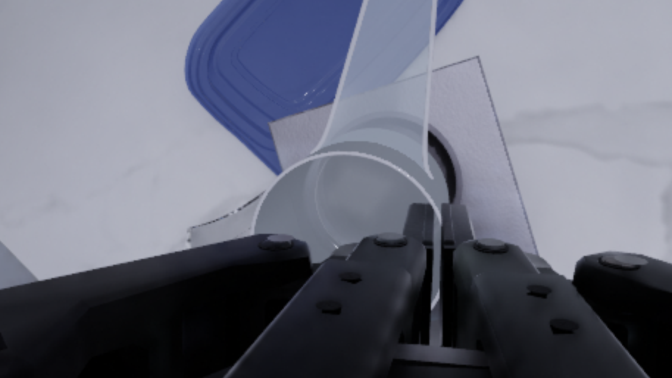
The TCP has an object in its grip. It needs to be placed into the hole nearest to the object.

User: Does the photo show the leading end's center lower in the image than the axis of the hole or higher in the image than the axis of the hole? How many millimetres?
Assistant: Lower, 2 mm
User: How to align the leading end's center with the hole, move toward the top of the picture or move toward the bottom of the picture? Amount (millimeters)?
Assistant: Up, 2 mm
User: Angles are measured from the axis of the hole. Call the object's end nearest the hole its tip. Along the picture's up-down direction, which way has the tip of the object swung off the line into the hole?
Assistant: Upward
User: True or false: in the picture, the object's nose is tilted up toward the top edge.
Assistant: True
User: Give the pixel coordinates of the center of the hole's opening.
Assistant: (388, 183)
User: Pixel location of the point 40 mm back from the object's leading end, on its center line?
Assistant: (352, 240)
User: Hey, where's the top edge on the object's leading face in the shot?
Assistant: (374, 128)
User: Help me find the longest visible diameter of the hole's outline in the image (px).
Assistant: 135 px
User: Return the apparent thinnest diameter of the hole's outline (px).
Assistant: 131 px
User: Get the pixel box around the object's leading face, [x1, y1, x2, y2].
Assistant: [306, 128, 447, 266]
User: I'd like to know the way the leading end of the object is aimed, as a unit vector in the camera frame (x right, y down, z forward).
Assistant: [0.19, -0.16, 0.97]
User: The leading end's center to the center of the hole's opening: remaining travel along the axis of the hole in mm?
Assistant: Hard to tell from nearly end-on: probably 17 to 39 mm. A side view would help.
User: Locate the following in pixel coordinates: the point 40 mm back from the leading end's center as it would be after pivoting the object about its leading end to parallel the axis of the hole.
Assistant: (351, 225)
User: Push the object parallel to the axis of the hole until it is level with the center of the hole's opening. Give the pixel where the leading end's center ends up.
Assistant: (384, 188)
